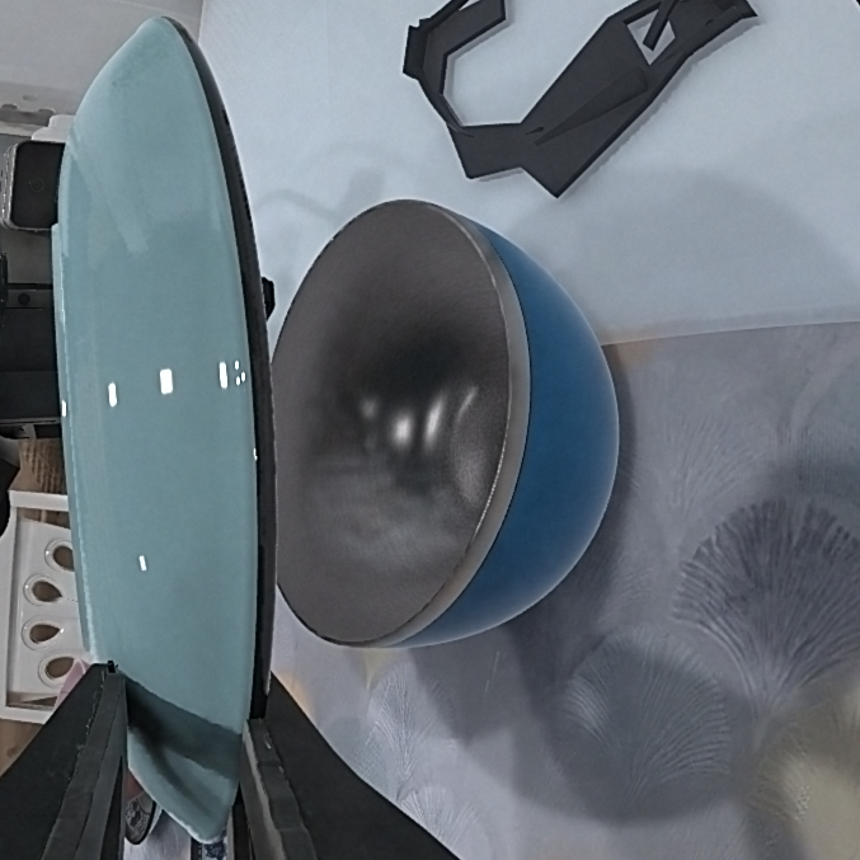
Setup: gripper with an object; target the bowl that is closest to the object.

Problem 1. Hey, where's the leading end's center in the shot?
(157, 431)
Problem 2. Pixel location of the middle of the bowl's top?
(349, 416)
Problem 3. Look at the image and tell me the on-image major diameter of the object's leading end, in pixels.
825
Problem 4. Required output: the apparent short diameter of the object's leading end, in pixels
151
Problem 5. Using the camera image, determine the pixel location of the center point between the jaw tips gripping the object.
(178, 694)
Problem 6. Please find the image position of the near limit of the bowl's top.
(508, 440)
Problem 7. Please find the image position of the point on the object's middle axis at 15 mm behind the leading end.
(92, 436)
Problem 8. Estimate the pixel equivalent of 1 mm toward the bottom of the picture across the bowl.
3.7
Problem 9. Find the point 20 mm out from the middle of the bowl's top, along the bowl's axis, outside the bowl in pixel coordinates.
(282, 403)
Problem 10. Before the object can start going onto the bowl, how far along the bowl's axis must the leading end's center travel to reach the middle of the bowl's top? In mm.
53.3 mm
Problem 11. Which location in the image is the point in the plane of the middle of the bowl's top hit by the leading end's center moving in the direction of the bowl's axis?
(355, 460)
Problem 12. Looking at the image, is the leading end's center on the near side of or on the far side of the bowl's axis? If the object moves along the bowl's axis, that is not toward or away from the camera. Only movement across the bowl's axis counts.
near side
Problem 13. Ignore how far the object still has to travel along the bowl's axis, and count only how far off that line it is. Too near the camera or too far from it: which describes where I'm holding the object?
Too near the camera.
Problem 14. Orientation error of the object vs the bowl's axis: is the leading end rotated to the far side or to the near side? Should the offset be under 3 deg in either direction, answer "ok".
near side
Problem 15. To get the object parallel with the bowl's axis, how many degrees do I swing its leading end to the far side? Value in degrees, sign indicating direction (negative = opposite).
6.2
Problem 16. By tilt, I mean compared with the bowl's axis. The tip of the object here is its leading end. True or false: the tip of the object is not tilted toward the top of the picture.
False
